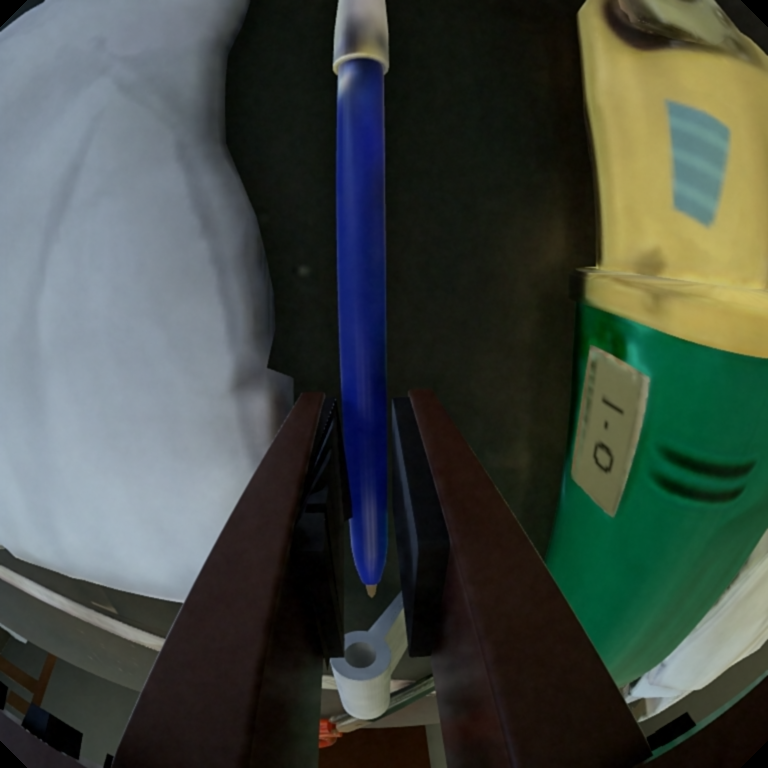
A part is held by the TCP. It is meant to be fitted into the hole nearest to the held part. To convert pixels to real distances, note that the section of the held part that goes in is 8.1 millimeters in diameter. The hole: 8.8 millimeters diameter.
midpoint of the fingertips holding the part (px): x=368, y=456
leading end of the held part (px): x=371, y=598
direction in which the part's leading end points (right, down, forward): [0.01, 0.96, 0.30]
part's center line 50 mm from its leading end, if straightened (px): x=366, y=430
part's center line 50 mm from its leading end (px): x=364, y=423
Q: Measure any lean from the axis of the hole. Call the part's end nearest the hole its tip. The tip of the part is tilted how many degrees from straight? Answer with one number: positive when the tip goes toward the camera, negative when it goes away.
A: +3°
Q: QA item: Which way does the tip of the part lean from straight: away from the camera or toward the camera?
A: The tip leans 3° toward the camera.
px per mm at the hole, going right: 3.6
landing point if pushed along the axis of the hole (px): x=373, y=630
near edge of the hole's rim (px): x=361, y=668
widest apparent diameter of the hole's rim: 32 px
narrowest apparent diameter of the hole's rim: 26 px
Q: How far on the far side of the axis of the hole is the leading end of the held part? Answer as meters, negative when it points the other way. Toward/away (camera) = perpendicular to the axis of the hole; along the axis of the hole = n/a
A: +0.0084
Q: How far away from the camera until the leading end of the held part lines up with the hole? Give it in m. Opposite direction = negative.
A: -0.0084
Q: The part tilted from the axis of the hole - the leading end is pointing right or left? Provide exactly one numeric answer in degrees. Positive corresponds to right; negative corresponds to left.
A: 0
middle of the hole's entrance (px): x=360, y=654
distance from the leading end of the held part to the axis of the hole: 0.0094 m
